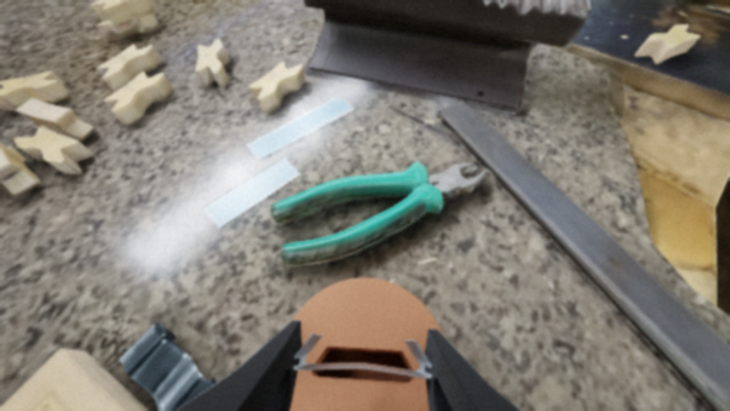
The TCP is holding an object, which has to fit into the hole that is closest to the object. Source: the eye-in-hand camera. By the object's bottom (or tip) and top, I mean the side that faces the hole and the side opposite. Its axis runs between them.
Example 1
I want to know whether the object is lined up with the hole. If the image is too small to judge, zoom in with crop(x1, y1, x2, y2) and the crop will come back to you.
crop(260, 201, 470, 411)
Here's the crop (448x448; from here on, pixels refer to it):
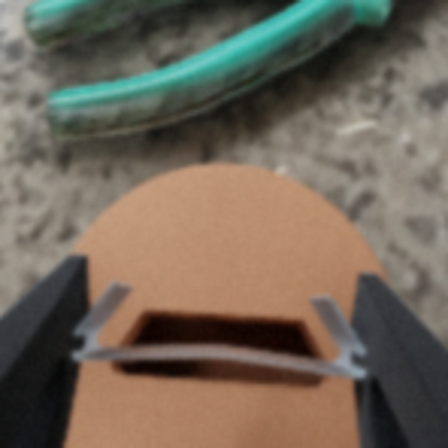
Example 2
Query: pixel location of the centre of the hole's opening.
[221, 347]
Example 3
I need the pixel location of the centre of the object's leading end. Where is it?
[219, 324]
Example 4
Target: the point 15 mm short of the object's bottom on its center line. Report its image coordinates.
[219, 326]
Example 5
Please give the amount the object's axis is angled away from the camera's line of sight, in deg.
1.4
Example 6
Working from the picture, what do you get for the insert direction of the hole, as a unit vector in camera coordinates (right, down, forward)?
[0.01, 0.51, 0.86]
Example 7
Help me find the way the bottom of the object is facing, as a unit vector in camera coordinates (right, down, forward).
[-0.01, 0.43, 0.90]
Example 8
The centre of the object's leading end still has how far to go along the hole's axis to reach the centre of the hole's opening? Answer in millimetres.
Unclear from nearly end-on: about 16 to 33 mm. A side view would help.
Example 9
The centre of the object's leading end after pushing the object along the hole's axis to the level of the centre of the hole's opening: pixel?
[221, 333]
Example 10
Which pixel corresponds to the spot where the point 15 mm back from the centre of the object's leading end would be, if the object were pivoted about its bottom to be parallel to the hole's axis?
[217, 316]
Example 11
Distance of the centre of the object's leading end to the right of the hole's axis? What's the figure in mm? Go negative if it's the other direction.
0
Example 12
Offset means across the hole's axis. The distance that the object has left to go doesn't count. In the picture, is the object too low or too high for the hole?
It's too high in the picture.
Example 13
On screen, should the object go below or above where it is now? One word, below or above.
below
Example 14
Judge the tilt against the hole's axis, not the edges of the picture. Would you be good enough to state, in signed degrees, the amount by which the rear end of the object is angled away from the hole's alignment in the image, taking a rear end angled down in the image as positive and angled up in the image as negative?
+5.5°
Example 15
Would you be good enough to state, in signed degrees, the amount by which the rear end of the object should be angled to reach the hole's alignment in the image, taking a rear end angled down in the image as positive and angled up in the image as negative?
-5.5°
